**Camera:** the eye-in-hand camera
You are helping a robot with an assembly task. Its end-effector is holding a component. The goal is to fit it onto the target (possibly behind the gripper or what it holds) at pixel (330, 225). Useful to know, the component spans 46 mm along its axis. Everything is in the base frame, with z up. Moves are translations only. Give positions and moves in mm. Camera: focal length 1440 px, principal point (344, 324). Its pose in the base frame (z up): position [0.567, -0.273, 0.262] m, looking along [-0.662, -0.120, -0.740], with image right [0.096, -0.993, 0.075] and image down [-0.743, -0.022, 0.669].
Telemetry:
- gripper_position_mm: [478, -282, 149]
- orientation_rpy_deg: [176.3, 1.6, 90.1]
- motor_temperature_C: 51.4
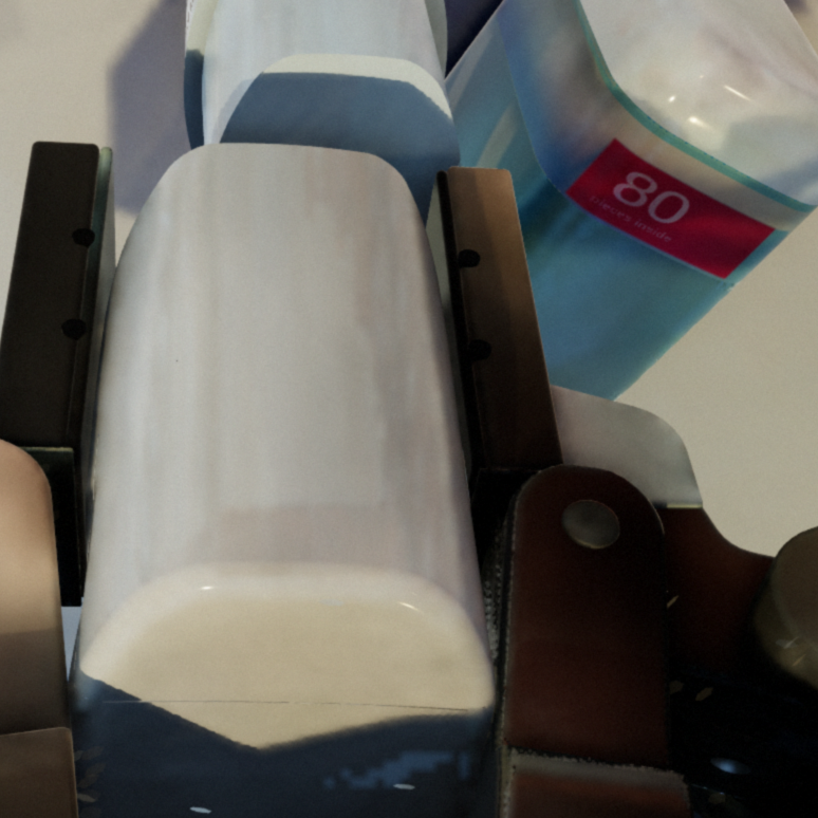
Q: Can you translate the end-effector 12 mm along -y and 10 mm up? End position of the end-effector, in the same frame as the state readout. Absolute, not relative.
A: [478, -294, 159]

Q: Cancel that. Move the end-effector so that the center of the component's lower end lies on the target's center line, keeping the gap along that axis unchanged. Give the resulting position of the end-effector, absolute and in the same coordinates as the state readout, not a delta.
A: [478, -289, 149]
